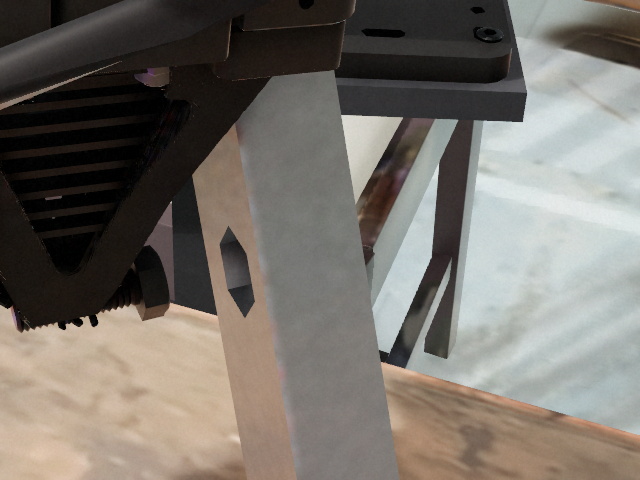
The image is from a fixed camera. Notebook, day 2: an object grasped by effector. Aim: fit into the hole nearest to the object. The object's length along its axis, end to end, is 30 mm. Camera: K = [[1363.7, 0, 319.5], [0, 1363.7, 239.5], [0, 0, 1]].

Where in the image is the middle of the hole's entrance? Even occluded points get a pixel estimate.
[236, 272]

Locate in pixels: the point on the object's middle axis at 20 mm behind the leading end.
[64, 302]

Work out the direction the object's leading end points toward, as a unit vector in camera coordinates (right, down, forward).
[0.92, -0.22, 0.31]

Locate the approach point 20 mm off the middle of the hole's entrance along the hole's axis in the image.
[144, 293]

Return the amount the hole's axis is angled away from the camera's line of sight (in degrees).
74

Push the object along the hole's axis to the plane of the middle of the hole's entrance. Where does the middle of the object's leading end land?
[234, 262]

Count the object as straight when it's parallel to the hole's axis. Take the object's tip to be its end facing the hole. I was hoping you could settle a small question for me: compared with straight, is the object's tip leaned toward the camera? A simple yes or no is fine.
Yes

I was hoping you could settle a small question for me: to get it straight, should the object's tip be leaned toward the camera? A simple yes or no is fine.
No

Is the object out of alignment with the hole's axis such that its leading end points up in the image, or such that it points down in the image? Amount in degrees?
0°

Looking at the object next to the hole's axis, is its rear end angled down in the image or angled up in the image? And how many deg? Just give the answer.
0°

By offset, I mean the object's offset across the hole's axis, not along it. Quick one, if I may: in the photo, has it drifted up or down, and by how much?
Up, 2.1 mm

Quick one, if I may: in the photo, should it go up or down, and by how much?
Down, 2.1 mm
